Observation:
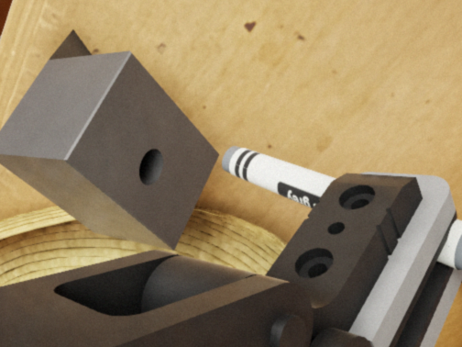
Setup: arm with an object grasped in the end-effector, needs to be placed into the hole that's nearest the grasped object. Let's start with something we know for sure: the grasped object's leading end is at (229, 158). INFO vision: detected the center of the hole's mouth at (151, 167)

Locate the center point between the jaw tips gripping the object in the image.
(396, 234)
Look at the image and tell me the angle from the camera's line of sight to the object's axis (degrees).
36
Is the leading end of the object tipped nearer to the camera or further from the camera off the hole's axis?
Further
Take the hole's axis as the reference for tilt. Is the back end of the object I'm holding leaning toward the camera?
Yes.
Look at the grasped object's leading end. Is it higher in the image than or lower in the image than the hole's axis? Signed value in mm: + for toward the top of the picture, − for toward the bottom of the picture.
4.5
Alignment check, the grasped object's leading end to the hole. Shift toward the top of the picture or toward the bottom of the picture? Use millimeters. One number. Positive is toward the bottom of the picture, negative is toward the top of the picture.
4.5
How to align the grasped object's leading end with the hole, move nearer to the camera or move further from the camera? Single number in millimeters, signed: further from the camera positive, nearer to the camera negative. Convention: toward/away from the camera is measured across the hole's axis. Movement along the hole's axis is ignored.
-5.3
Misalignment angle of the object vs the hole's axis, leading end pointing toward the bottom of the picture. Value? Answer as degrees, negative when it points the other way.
-10
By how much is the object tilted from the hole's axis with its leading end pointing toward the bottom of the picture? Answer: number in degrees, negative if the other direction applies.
-10
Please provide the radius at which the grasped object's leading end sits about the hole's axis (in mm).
7.0
